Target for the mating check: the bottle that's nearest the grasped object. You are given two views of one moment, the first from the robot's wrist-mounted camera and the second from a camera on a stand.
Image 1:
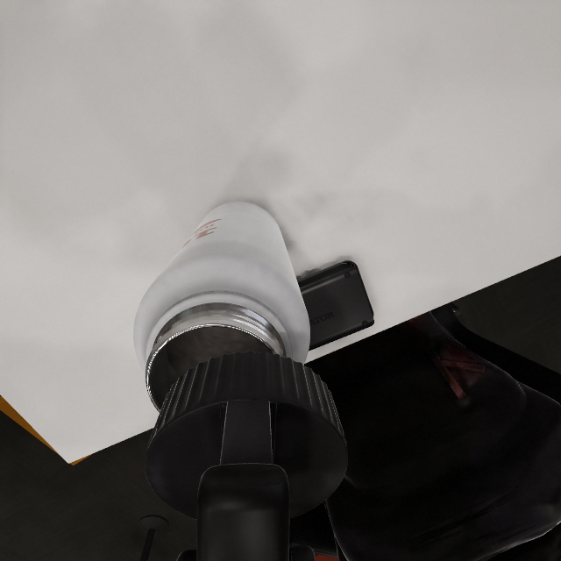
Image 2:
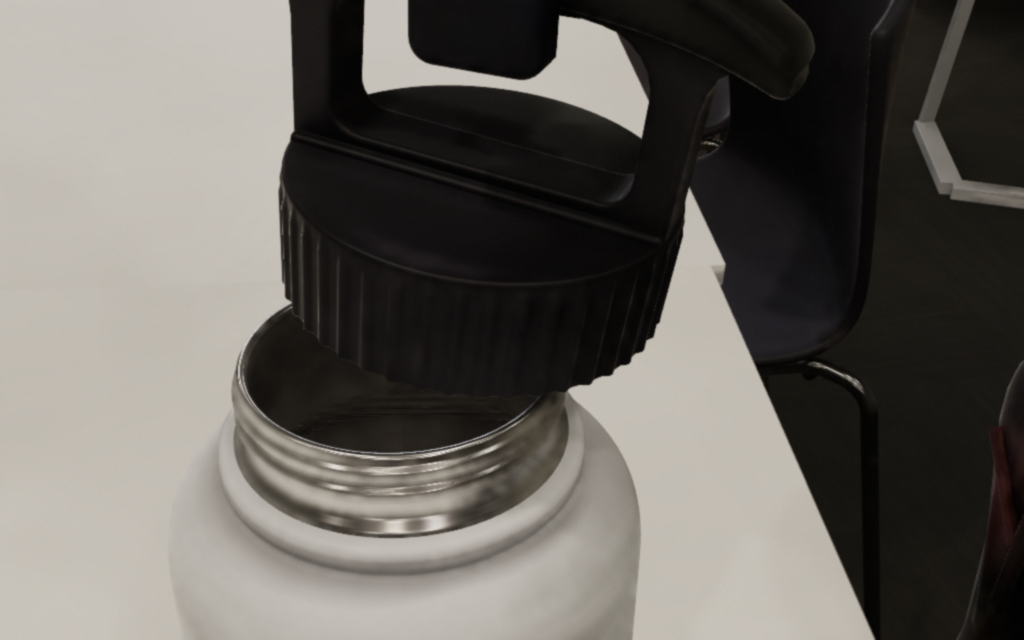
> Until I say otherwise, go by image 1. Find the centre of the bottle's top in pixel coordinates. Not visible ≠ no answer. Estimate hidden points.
x=216, y=384
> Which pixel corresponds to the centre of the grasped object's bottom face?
x=250, y=417
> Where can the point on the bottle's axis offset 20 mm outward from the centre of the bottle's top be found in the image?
x=210, y=421
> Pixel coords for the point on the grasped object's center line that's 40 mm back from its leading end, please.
x=247, y=531
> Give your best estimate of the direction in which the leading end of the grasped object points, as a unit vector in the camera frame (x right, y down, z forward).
[-0.06, -0.46, 0.89]
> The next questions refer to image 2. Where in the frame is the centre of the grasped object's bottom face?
x=473, y=280
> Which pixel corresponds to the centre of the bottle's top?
x=399, y=355
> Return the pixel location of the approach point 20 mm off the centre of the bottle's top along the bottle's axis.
x=394, y=257
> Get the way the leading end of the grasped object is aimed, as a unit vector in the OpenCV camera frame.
[-0.11, 0.81, 0.57]
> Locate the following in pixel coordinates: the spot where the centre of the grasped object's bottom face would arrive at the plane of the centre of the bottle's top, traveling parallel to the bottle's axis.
x=474, y=326
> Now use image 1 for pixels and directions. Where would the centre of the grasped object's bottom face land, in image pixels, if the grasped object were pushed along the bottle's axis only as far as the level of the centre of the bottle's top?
x=250, y=400
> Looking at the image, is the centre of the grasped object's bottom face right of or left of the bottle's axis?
Right
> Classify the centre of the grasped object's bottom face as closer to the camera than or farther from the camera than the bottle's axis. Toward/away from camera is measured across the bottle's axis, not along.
Farther
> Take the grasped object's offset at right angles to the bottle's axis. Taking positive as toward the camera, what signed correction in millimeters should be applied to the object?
+7.3 mm
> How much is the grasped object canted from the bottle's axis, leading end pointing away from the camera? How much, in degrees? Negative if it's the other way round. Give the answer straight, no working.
-6
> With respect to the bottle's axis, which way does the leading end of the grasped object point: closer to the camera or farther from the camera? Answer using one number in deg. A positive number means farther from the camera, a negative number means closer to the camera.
-6
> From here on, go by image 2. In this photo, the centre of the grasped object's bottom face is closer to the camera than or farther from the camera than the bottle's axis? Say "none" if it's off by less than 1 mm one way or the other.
Farther
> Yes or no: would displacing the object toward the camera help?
Yes
